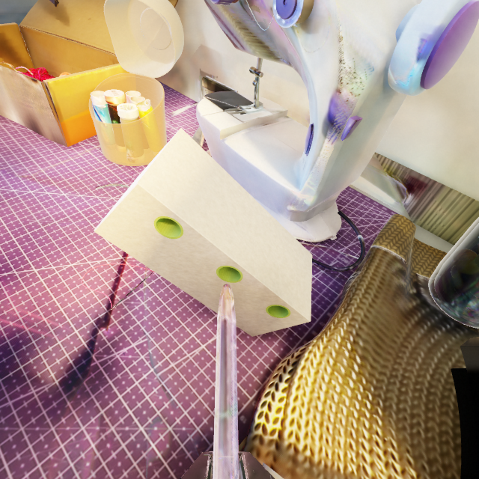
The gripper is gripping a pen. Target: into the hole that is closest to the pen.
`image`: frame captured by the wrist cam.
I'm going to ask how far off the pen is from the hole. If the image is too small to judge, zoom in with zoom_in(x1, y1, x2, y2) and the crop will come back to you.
zoom_in(170, 240, 280, 350)
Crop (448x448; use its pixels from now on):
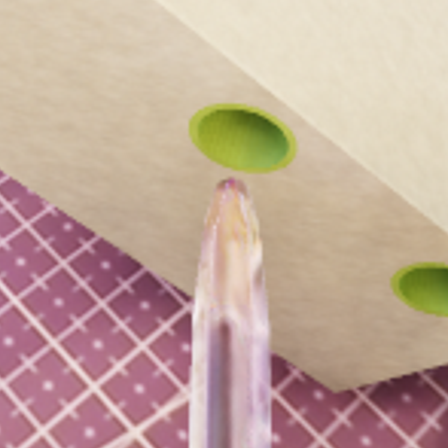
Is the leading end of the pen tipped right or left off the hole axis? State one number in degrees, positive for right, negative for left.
-13
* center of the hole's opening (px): [242, 139]
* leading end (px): [231, 178]
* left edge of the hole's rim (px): [197, 126]
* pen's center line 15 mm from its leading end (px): [230, 296]
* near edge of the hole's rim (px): [250, 111]
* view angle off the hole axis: 54 deg
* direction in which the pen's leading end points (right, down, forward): [-0.03, -0.76, 0.65]
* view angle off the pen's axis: 59 deg
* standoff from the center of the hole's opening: 5.9 mm
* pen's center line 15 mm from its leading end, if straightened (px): [200, 289]
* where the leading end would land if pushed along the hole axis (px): [242, 139]
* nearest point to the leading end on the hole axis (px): [231, 178]
